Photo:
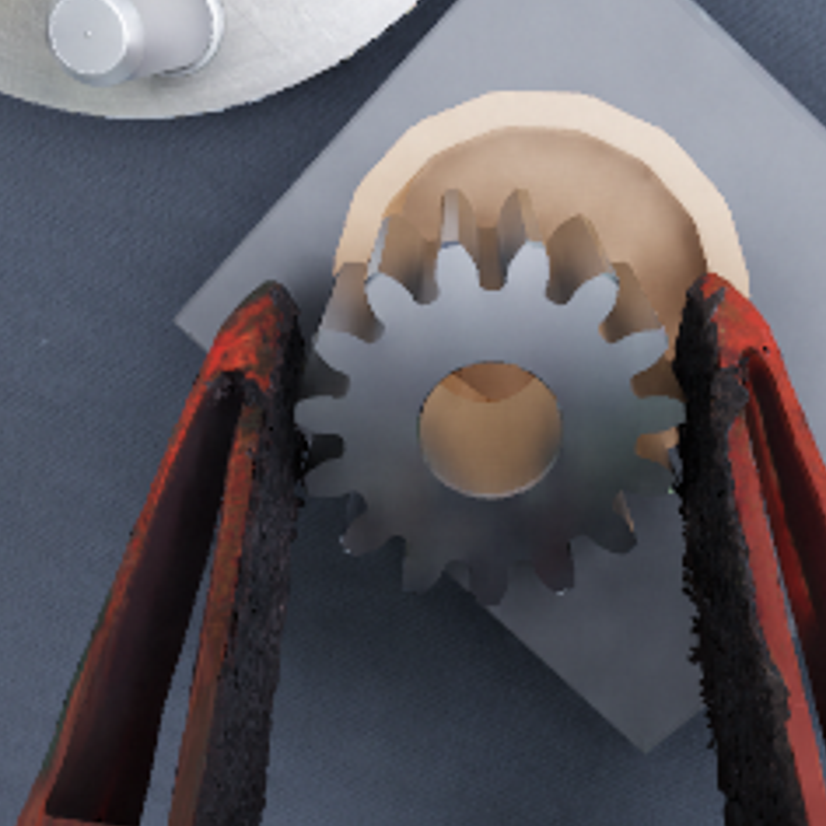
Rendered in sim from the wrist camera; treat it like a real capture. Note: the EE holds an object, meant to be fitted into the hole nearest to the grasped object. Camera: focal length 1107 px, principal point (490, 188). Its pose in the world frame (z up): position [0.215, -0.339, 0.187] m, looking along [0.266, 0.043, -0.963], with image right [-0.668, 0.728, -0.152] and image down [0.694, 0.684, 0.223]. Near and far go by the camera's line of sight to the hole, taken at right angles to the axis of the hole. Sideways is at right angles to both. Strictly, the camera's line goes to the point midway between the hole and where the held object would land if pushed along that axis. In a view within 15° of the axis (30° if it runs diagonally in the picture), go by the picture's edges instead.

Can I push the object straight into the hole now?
No. Swing the object's back end 9.5° left and 3.9° away from the camera, pivoting on its leading end. Shift the object 4 mm right and 5 mm toward the camera. Then slide it straight in.

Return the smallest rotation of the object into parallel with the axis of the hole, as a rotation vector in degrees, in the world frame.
[7, 7, 0]

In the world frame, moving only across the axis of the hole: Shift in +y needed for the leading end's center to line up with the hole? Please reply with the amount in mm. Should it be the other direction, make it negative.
1

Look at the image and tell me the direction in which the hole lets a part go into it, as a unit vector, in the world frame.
[0.00, 0.00, -1.00]
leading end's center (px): (485, 346)
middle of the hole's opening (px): (535, 296)
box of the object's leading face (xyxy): [320, 187, 647, 496]
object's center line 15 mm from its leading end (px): (488, 392)
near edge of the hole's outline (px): (599, 137)
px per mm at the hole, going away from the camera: 6.9
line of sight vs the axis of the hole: 19.6°
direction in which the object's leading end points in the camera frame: [-0.03, -0.22, 0.98]
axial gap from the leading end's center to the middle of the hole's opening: 10 mm
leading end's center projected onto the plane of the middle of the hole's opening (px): (497, 319)
